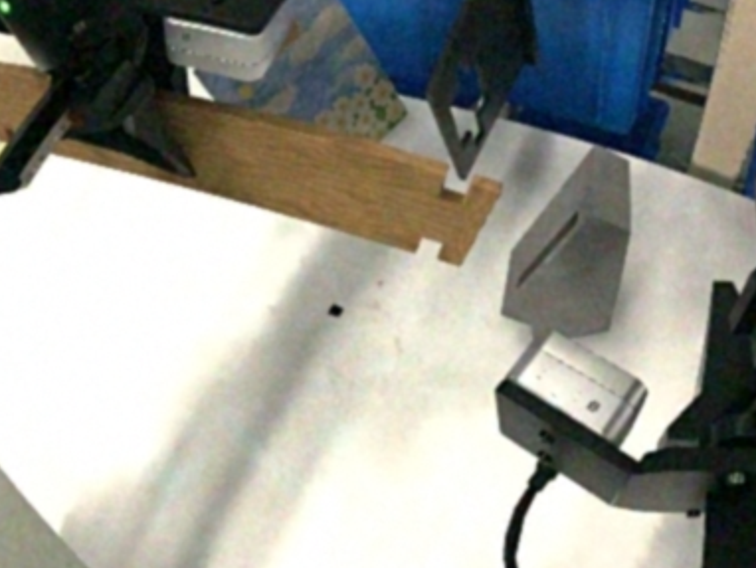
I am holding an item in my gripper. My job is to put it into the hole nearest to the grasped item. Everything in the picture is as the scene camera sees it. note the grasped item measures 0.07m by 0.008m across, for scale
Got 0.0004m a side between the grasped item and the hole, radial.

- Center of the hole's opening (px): x=545, y=252
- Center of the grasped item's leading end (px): x=480, y=228
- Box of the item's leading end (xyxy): [460, 180, 503, 268]
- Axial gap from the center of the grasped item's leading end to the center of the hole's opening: 37.3 mm
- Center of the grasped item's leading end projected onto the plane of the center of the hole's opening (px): x=545, y=254
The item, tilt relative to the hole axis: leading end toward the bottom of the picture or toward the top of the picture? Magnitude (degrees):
2° up
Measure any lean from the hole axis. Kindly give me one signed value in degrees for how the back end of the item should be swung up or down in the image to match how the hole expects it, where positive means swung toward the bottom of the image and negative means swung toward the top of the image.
-2°
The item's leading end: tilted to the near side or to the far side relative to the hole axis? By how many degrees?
3° to the near side
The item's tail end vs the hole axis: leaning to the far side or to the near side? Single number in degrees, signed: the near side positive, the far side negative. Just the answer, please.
-3
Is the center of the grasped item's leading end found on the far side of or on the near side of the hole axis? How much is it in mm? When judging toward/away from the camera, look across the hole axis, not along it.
Unclear from this view: probably between 4.0 mm to the near side and 10.0 mm to the far side. A closer look or another angle would help.
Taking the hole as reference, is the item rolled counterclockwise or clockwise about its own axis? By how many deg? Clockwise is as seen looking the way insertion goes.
1° clockwise
